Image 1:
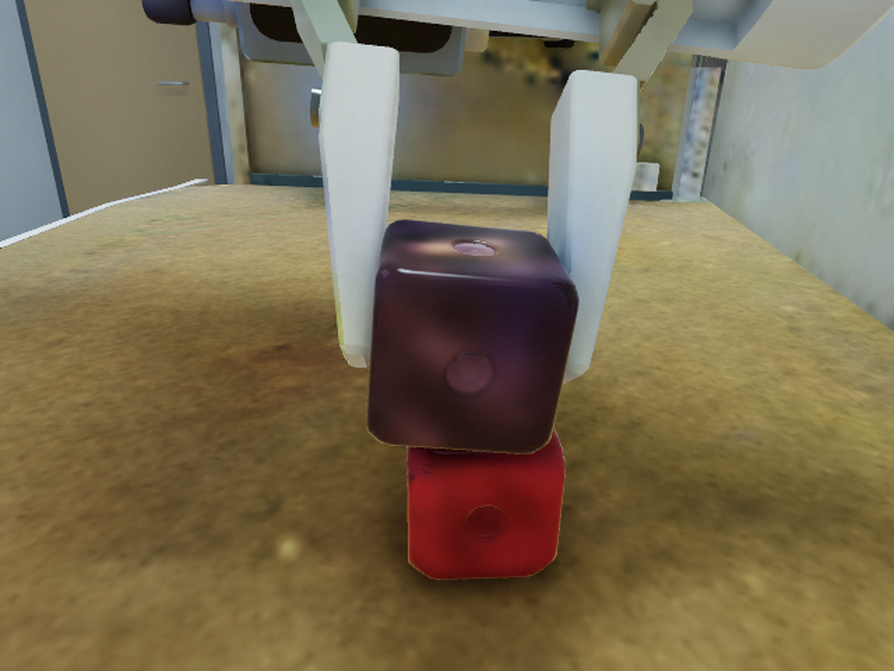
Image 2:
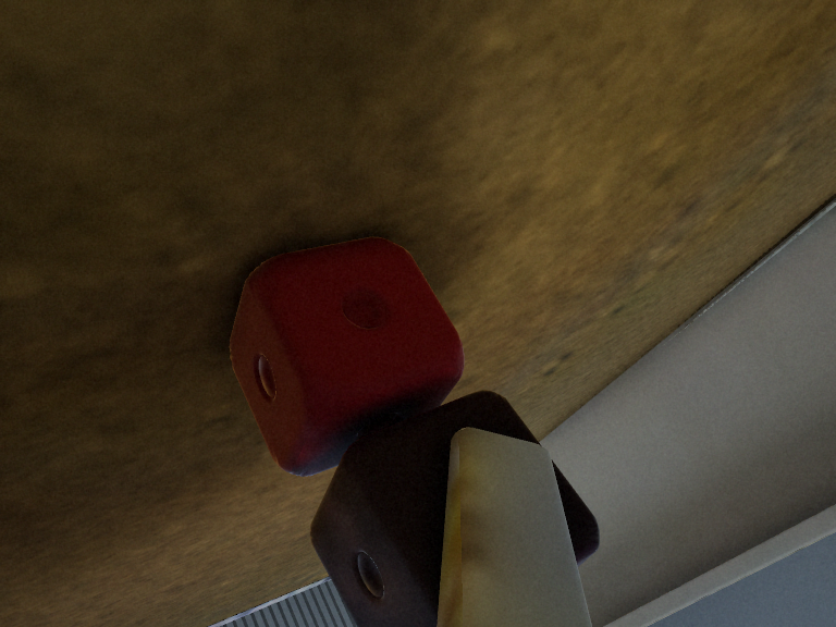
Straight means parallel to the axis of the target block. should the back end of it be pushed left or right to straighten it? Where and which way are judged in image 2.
left
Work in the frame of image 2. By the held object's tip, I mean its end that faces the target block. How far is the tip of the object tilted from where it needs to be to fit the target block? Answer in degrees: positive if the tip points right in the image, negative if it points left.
-5°
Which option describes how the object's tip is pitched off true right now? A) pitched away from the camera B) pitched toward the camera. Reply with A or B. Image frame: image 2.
A
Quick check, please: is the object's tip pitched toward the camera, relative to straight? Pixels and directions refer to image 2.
No
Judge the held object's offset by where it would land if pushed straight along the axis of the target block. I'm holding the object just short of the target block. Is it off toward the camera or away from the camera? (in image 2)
It's off away from the camera.
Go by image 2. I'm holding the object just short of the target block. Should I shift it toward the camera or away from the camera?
I should shift it toward the camera.
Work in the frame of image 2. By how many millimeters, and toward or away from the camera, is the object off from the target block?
7.5 mm away from the camera.
